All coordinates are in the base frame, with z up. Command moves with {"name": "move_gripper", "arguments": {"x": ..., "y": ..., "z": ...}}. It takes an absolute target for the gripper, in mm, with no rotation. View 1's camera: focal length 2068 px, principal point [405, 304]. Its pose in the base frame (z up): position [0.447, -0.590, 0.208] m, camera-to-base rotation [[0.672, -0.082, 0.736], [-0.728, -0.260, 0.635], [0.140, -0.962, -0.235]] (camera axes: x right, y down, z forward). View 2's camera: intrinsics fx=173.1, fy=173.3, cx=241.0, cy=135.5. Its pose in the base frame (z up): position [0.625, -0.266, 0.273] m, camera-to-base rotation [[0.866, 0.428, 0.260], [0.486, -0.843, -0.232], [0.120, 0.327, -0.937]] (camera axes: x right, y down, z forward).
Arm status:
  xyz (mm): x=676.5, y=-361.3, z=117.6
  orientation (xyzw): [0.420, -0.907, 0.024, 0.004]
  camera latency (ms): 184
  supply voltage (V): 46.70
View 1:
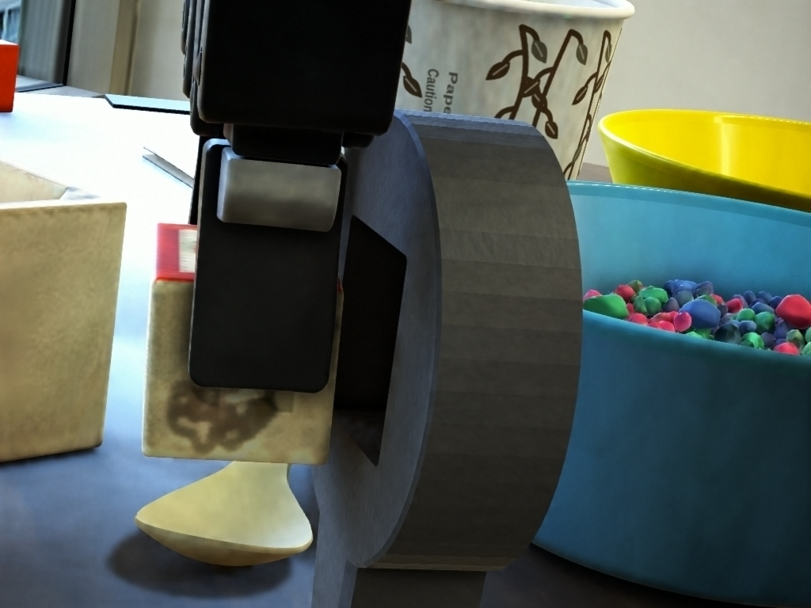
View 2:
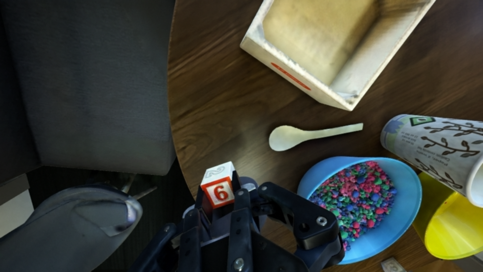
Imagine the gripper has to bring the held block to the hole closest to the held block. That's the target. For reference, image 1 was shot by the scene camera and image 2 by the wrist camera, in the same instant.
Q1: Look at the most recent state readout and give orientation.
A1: [0.420, -0.907, 0.024, 0.004]

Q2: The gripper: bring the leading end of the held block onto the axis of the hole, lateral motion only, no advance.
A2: {"name": "move_gripper", "arguments": {"x": 674.4, "y": -364.8, "z": 120.8}}
